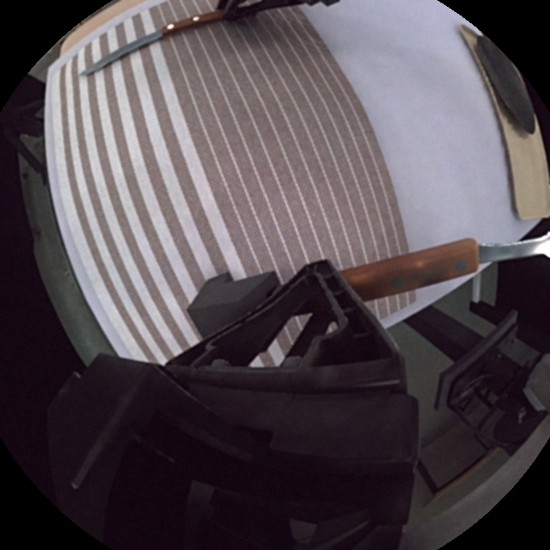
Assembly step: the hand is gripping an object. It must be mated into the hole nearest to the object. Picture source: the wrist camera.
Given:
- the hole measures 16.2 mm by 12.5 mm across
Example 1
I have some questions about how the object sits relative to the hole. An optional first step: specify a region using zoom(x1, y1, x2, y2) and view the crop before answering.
zoom(220, 210, 370, 360)
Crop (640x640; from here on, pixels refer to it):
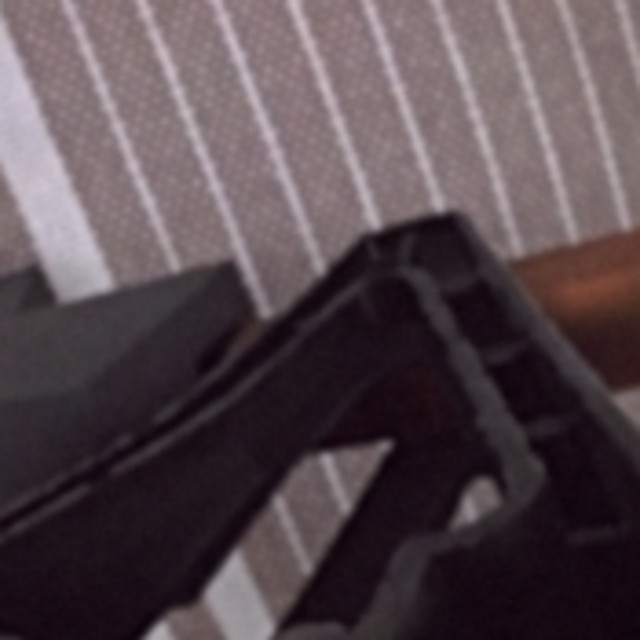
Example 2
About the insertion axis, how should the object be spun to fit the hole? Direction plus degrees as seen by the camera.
CW 12°
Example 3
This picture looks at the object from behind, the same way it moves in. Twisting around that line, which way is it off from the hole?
Counterclockwise.
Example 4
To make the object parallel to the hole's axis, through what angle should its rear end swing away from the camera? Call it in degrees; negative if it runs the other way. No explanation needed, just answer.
0
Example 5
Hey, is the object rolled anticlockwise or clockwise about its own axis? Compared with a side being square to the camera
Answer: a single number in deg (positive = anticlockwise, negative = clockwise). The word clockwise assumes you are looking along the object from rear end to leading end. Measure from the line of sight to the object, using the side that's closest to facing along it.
+35
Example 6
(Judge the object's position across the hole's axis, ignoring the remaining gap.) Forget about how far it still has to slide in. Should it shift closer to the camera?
No
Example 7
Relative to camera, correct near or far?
Far
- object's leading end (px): x=251, y=393
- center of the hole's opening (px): x=242, y=395
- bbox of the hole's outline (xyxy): [192, 315, 285, 477]
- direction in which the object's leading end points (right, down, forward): [-0.81, 0.22, 0.54]
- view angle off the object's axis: 57°
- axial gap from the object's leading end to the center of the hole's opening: 2.6 mm
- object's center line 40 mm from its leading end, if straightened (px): x=576, y=334
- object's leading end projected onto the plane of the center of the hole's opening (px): x=234, y=396
